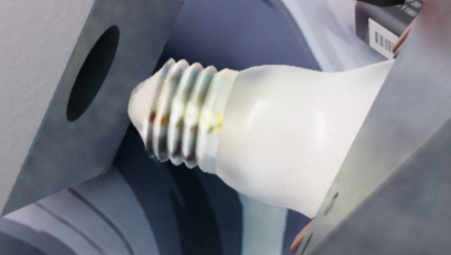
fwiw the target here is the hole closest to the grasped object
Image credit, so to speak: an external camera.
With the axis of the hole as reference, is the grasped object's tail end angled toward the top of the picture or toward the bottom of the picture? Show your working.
Leading end at (132, 101)
50 mm back along its center line: (329, 145)
If it were straight, that would be at (314, 191)
The difference has a component of 48.0 px toward the top of the picture
At about 4.15 px/mm, that's 48.0 / 4.15 = 11.6 mm
Its tail end leans asin(11.6 / 50) = 13° that way, so its leading end points toward the bottom of the picture
So: Up

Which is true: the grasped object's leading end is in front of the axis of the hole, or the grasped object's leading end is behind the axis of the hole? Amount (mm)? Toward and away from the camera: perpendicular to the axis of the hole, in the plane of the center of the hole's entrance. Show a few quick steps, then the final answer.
Leading end at (132, 101), hole at (93, 73)
Gap along the axis ≈ 12.4 mm
Pushed straight in, it lands at (88, 80)
Its miss has a component of 1.2 px toward the viewer
Scale that way ≈ 0.99 px/mm
Offset = 1.2 / 0.99 = 1.2 mm
So: In front, 1.2 mm

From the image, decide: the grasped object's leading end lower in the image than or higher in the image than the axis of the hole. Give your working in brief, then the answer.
Leading end at (132, 101), hole at (93, 73)
Gap along the axis ≈ 12.4 mm
Pushed straight in, it lands at (88, 80)
Its miss has a component of 7.8 px toward the bottom of the picture
Scale that way ≈ 3.98 px/mm
Offset = 7.8 / 3.98 = 2.0 mm
So: Lower

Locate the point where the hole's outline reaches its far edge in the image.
(104, 79)

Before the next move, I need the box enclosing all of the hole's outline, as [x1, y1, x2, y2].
[66, 25, 119, 121]

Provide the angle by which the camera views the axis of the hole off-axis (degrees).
76°

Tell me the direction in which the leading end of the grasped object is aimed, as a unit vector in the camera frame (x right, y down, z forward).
[-0.96, -0.21, 0.18]

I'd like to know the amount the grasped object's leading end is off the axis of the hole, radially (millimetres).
2.3 mm
